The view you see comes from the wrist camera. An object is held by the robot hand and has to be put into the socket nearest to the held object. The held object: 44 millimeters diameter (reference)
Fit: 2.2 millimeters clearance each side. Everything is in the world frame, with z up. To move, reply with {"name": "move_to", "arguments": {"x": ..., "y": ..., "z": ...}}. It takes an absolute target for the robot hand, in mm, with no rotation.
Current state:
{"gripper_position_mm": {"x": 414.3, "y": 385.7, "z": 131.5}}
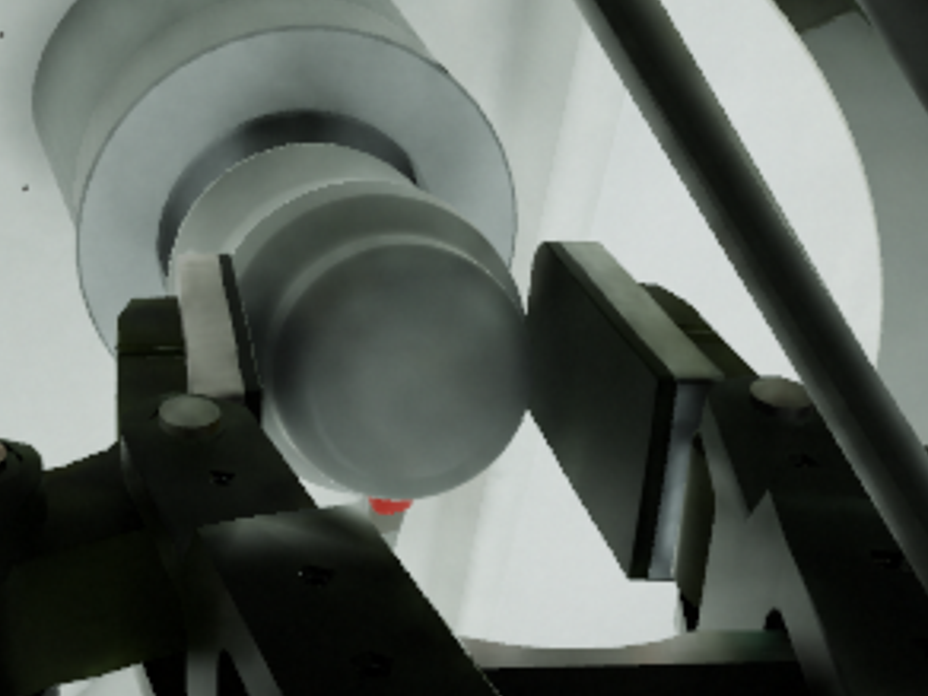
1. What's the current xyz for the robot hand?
{"x": 414.3, "y": 385.7, "z": 131.5}
